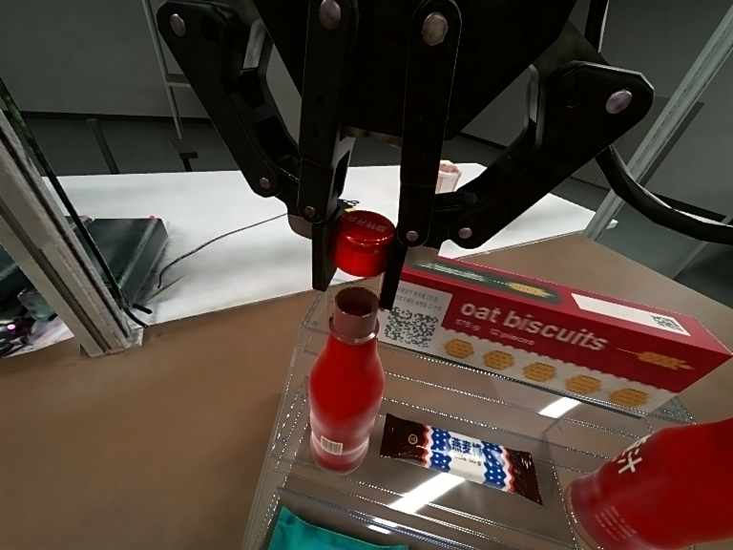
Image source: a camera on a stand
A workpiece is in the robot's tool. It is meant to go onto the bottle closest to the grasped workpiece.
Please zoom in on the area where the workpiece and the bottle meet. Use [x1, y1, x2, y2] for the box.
[270, 200, 430, 360]
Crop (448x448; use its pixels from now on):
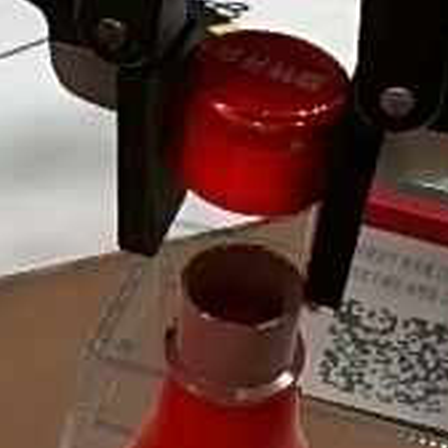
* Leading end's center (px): (254, 163)
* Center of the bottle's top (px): (243, 281)
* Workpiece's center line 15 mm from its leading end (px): (266, 90)
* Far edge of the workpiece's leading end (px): (260, 116)
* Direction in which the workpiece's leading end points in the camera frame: [-0.13, 0.74, 0.66]
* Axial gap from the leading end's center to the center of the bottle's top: 0.025 m
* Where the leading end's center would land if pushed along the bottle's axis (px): (241, 270)
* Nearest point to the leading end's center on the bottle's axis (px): (256, 173)

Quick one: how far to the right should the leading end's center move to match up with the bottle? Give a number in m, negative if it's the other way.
0.001

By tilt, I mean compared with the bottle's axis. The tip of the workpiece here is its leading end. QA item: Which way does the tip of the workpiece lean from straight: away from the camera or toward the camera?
The tip leans 5° away from the camera.

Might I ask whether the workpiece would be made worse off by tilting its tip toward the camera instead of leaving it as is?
No

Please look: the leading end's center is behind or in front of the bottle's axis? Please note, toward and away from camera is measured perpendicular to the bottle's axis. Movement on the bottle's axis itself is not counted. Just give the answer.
Behind

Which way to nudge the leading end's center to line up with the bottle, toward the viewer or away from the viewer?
Toward
